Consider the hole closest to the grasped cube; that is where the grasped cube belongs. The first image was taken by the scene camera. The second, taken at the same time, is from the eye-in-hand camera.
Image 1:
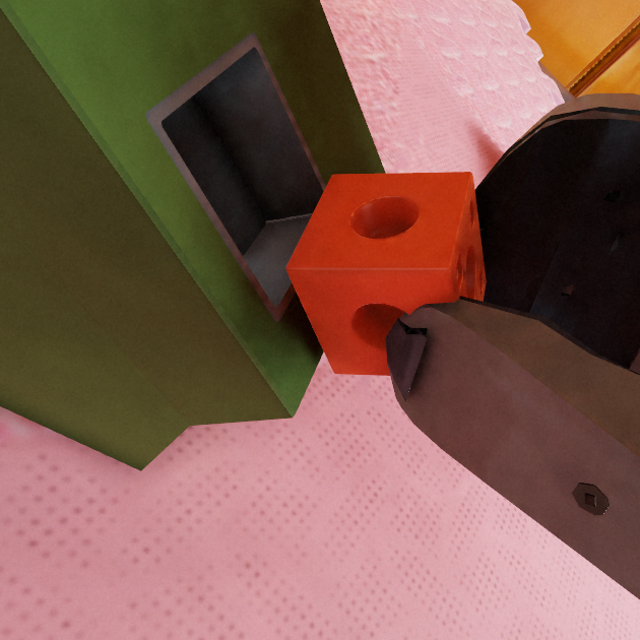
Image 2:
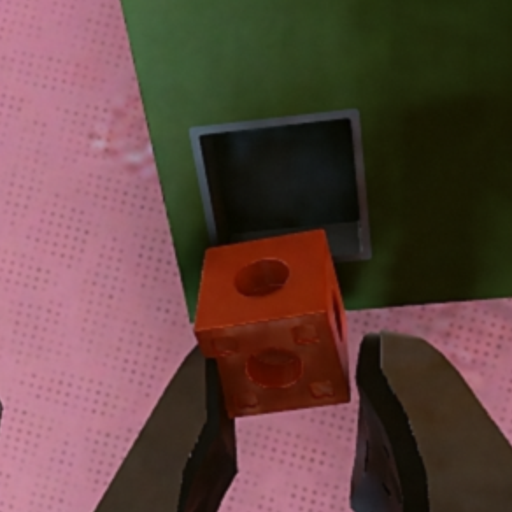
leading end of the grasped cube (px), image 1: (332, 275)
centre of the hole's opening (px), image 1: (265, 177)
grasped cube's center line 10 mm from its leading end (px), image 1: (401, 276)
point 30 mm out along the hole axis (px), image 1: (492, 132)
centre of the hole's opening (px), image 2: (283, 195)
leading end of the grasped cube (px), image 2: (277, 283)
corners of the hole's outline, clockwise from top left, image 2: (198, 135), (350, 117), (363, 253), (222, 265)
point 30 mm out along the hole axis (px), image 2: (274, 292)
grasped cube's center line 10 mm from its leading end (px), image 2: (276, 324)
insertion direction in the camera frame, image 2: [0.07, -0.48, 0.87]
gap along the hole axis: 3.7 mm
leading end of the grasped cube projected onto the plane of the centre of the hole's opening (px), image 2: (278, 272)
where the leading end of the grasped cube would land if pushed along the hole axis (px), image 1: (308, 279)
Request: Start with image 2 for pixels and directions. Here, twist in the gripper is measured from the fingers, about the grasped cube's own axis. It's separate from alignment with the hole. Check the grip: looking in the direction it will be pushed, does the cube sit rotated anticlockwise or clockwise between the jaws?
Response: It sits rotated anticlockwise between the jaws.
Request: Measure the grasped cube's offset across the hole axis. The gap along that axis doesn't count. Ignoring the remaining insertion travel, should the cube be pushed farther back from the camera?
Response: No.
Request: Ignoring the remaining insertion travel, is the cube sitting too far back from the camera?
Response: Yes.
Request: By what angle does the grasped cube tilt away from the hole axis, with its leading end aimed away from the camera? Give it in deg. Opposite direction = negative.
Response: -9
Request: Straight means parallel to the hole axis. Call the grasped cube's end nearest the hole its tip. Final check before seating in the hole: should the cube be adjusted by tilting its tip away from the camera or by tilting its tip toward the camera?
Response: It should be adjusted by tilting its tip 9° away from the camera.
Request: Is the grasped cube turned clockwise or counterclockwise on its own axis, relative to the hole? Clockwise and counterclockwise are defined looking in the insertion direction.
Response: counterclockwise
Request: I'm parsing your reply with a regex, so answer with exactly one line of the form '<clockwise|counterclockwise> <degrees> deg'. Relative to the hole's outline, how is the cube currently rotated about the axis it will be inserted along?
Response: counterclockwise 6 deg
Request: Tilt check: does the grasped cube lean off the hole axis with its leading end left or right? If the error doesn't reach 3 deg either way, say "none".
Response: none
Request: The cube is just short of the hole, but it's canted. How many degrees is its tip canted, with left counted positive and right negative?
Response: +2°
